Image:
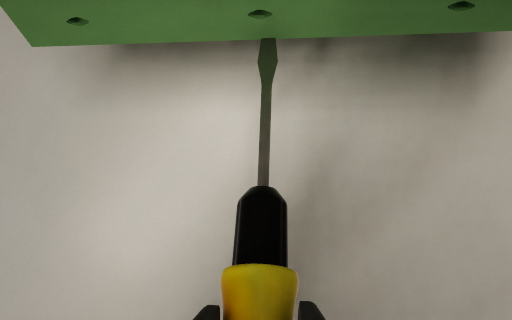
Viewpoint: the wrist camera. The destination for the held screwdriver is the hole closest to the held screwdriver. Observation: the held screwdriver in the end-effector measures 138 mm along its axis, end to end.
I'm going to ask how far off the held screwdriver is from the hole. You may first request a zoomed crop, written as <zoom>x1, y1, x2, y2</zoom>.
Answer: <zoom>170, 0, 350, 180</zoom>
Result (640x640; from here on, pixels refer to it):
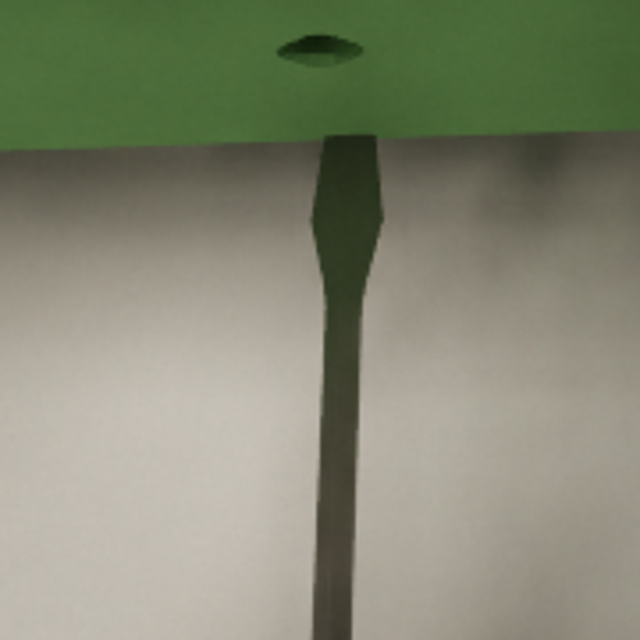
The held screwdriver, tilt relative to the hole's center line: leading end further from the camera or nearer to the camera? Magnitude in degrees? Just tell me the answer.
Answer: Nearer, 1°
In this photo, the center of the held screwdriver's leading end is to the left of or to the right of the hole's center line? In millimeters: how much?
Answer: Right, 2.7 mm
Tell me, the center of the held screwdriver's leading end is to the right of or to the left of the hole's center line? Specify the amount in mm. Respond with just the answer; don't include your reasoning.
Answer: Right, 2.7 mm
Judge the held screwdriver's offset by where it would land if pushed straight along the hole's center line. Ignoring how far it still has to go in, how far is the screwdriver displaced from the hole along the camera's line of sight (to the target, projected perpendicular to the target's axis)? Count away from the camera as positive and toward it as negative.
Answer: +7.1 mm
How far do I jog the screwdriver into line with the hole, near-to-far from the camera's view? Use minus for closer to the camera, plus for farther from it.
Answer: -7.1 mm
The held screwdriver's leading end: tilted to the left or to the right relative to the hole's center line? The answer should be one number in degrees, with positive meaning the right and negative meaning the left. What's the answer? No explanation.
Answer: -1
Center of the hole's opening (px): (320, 51)
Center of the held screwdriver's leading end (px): (350, 136)
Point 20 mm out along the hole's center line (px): (304, 268)
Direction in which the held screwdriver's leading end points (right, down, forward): [0.04, -0.90, 0.43]
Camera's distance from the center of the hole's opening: 14.6 cm
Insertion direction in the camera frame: [0.06, -0.89, 0.45]
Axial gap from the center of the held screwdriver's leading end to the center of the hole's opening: 1.9 mm
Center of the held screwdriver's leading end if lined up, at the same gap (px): (319, 71)
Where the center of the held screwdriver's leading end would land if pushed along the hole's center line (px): (351, 116)
